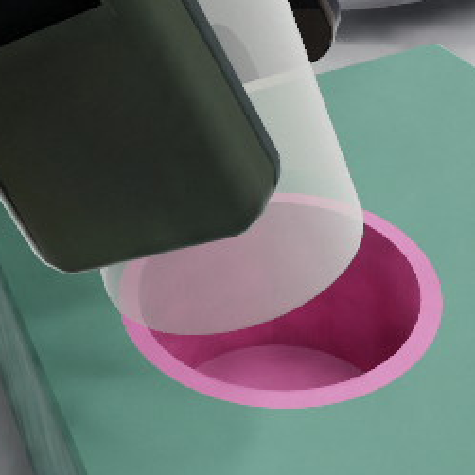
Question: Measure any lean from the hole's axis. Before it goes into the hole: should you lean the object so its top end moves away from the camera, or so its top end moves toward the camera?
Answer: toward
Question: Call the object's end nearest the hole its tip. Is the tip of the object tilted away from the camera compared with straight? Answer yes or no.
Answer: no
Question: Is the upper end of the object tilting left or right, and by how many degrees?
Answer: Left, 13 degrees
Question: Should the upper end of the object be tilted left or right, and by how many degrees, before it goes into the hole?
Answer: Right, 13 degrees
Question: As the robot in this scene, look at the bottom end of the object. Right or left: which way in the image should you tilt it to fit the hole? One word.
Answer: left
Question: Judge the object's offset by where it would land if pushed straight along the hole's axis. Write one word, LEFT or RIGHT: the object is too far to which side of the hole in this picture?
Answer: LEFT
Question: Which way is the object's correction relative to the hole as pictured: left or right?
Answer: Right
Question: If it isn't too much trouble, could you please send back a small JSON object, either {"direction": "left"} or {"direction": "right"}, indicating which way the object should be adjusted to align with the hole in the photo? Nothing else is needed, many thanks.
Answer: {"direction": "right"}
